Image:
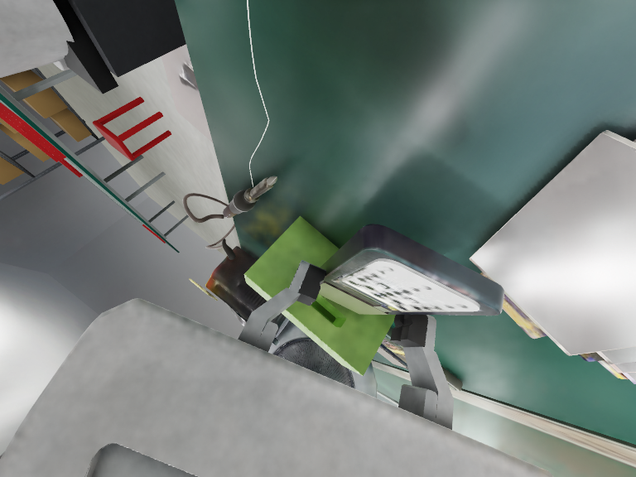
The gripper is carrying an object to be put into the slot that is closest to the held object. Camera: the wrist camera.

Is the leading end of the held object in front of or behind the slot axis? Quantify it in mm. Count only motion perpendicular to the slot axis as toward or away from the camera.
Behind, 13.6 mm
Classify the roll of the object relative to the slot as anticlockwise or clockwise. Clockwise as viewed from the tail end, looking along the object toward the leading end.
Anticlockwise
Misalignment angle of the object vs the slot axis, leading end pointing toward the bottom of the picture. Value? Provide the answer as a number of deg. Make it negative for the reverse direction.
-0.4
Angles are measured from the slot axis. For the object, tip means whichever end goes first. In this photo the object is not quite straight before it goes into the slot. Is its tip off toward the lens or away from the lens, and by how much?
Away from the lens, 3.8°
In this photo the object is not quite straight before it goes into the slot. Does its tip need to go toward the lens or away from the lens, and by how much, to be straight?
Toward the lens, 3.8°
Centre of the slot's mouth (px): (318, 302)
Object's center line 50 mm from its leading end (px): (354, 290)
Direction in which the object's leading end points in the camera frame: [-0.18, 0.30, 0.94]
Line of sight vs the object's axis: 14.9°
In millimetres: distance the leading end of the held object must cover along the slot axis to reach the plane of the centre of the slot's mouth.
Unclear when looking along the axis: roughly 0 to 18 mm. A look from the side would settle it.
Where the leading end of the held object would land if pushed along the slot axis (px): (333, 296)
